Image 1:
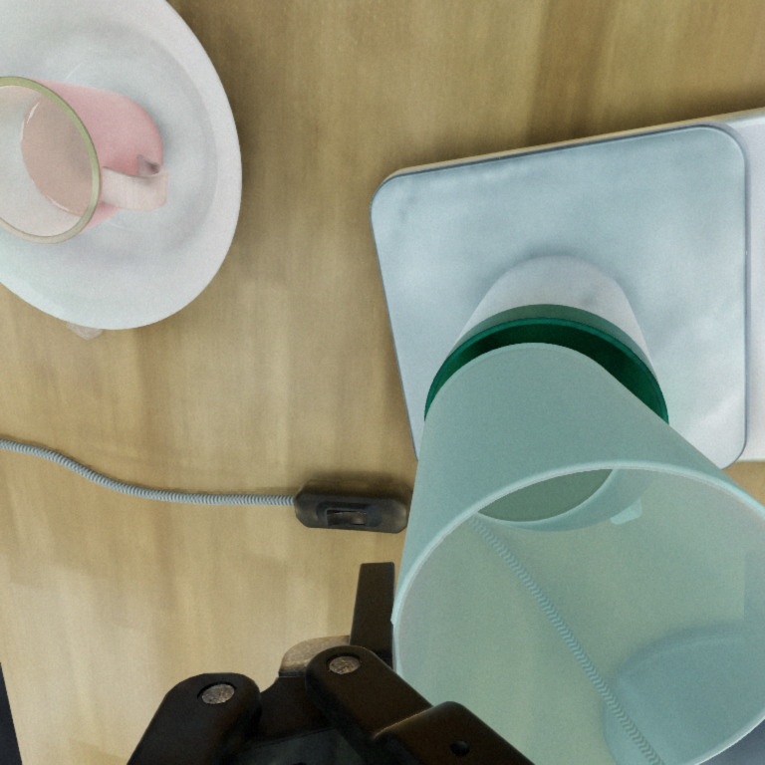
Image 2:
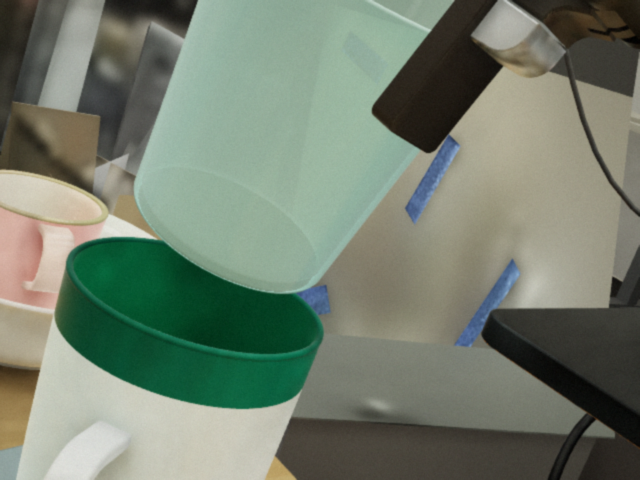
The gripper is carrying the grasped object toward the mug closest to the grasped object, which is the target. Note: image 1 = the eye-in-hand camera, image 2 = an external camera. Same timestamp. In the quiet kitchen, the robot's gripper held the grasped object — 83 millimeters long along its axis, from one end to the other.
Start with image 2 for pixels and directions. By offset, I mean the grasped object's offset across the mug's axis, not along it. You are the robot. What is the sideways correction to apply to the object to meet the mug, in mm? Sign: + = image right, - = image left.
-2.5 mm
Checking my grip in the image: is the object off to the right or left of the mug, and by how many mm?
Right, 2.5 mm
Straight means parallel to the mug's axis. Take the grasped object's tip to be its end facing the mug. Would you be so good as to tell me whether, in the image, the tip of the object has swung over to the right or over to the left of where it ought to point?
It has swung 9° over to the left.
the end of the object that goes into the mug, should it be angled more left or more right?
right
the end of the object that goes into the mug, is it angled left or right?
left
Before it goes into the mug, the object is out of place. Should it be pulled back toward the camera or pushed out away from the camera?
Pulled back
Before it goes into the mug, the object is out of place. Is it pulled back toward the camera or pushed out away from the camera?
Pushed out
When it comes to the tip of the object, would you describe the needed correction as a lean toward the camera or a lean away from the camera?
Toward
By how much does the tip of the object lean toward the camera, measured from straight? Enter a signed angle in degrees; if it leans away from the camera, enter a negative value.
-9°
